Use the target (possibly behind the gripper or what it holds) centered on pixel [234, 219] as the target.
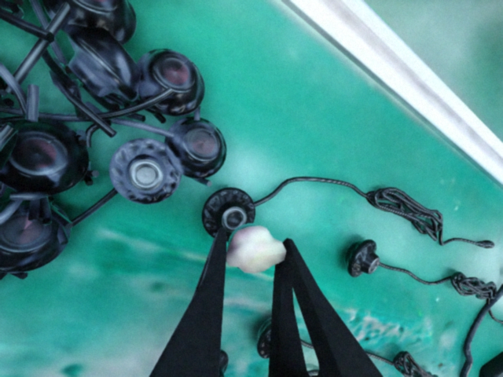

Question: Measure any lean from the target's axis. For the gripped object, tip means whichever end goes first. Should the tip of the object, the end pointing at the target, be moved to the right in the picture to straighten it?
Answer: No
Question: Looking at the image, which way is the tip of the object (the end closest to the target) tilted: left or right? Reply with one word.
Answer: right
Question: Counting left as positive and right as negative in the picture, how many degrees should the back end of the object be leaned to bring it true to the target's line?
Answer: -12°
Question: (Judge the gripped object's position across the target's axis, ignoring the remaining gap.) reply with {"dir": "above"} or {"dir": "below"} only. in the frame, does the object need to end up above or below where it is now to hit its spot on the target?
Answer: {"dir": "above"}
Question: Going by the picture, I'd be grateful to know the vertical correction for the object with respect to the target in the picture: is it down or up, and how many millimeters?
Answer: Up, 3.7 mm
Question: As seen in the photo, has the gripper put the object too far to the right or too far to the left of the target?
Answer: It has put it too far to the left.
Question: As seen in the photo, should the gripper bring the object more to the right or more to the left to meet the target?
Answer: It should bring it more to the right.
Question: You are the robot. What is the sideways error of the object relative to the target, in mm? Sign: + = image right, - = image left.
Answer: -1.4 mm
